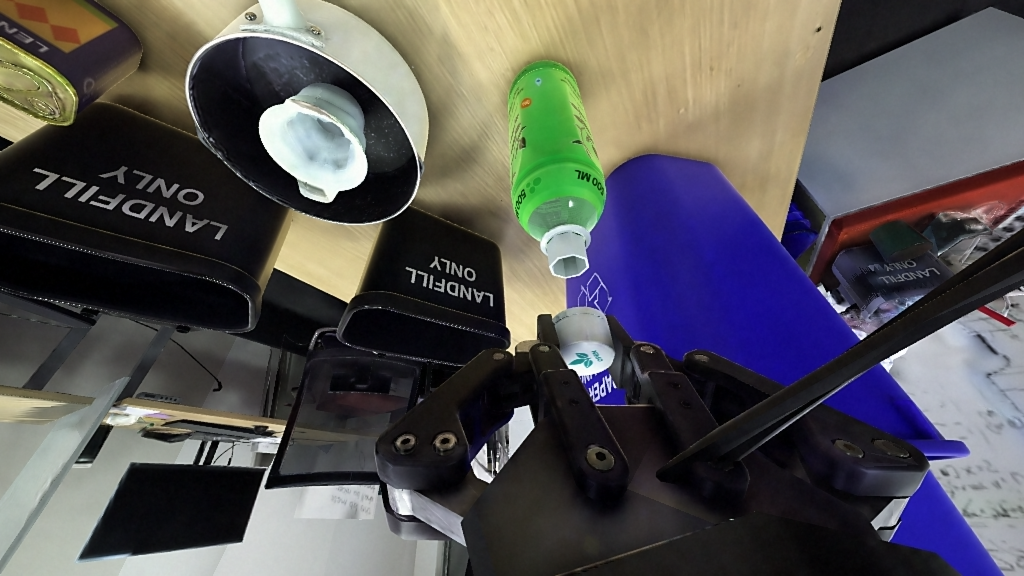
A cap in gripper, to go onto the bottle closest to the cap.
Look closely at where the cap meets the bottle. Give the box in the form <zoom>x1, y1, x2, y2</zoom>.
<zoom>440, 220, 640, 420</zoom>
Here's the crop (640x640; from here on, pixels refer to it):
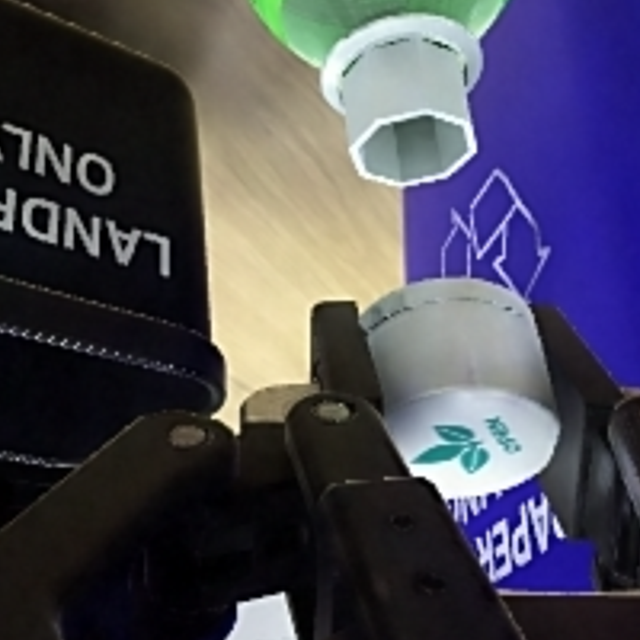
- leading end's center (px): (440, 337)
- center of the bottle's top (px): (413, 150)
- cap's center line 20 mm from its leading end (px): (459, 444)
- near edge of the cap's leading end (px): (430, 277)
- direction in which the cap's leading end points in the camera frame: [0.01, -0.70, 0.72]
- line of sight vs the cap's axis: 52°
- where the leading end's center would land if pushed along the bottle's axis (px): (408, 132)
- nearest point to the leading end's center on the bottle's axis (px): (444, 352)
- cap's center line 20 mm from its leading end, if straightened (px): (459, 457)
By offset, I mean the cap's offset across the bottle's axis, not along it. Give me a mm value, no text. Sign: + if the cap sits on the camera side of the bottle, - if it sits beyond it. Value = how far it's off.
5.9
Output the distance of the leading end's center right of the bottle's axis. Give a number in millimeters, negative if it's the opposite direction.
-0.3
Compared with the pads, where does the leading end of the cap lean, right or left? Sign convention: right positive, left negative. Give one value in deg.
0
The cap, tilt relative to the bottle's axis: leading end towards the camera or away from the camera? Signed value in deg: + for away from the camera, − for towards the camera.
+13
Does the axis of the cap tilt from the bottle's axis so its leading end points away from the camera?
yes
